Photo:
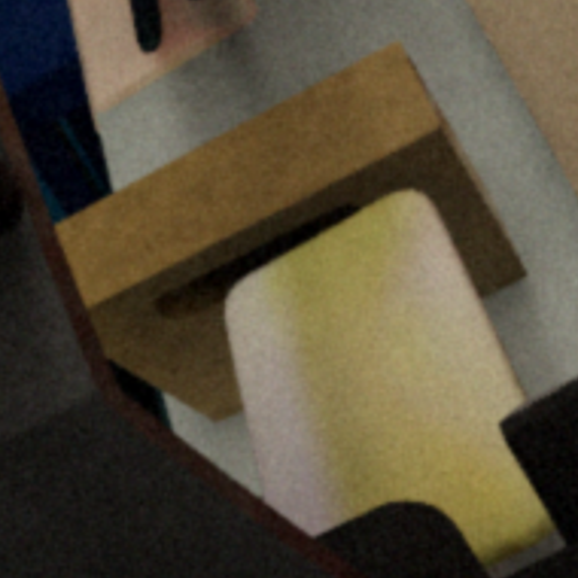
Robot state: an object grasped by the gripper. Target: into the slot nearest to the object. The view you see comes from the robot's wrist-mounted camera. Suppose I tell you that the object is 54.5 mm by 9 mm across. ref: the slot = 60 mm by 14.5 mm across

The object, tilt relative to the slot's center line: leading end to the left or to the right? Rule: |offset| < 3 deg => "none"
none

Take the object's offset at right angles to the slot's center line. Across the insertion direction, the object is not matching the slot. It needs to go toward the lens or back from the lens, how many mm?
Back from the lens, 19.8 mm.

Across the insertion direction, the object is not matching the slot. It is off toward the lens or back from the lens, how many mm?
Toward the lens, 19.8 mm.

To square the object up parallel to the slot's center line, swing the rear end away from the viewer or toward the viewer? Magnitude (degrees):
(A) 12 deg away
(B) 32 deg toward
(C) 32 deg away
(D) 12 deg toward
A

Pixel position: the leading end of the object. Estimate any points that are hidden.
(322, 241)

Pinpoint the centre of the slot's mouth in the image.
(259, 265)

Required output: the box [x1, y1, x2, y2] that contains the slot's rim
[153, 204, 367, 319]

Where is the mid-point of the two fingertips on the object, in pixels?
(409, 501)

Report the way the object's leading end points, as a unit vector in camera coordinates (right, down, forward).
[-0.21, -0.58, 0.79]

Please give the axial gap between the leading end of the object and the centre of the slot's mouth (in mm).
12.1

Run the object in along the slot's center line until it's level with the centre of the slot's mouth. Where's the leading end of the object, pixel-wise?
(308, 201)

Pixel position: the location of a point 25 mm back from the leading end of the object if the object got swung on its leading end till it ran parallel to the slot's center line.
(352, 332)
